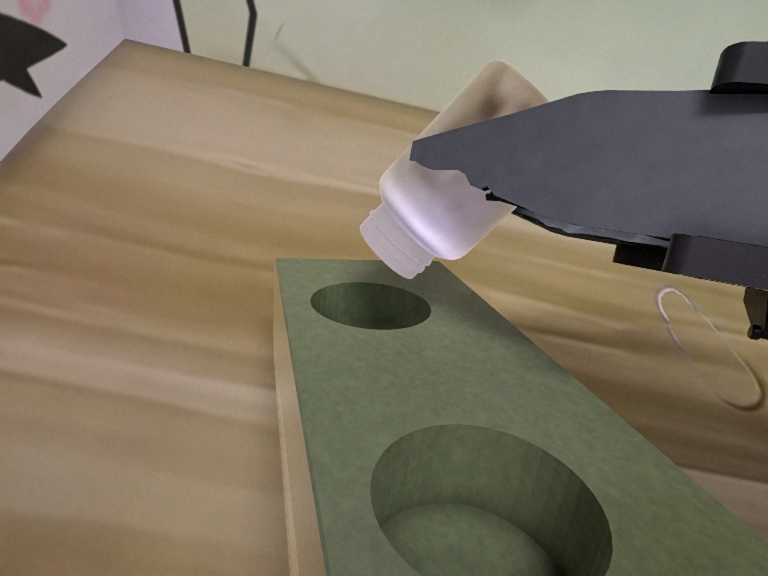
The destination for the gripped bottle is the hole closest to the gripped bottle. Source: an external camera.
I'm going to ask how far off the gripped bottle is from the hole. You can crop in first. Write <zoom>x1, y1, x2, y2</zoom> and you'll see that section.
<zoom>250, 0, 660, 410</zoom>
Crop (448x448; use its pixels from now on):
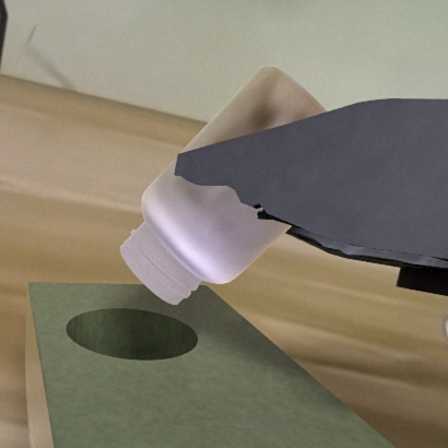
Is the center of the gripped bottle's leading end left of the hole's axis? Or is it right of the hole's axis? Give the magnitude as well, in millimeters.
right, 3.1 mm
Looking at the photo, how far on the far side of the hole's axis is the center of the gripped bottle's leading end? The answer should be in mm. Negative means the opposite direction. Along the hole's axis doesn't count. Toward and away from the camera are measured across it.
0.3
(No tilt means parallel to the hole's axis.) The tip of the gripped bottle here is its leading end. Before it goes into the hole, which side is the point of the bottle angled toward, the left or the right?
It's angled toward the left.
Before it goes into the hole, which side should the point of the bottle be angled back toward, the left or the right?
It should be angled back toward the right.
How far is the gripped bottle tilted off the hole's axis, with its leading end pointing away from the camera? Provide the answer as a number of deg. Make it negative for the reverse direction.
3
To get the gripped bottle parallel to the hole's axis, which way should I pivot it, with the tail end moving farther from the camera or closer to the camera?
farther
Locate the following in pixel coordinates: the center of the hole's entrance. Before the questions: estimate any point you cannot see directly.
(132, 331)
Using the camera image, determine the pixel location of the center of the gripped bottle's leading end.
(149, 274)
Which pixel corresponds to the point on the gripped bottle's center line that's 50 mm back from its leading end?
(292, 132)
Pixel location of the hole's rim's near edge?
(128, 359)
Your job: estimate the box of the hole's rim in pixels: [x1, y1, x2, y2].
[66, 308, 197, 360]
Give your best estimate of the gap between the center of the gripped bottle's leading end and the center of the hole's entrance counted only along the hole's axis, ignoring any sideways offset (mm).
16.8 mm
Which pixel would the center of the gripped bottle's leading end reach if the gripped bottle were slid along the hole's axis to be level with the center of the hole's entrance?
(143, 332)
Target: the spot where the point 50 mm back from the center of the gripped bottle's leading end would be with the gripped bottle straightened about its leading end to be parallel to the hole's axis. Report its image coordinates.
(171, 72)
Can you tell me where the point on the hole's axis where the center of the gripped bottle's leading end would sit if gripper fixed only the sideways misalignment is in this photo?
(138, 273)
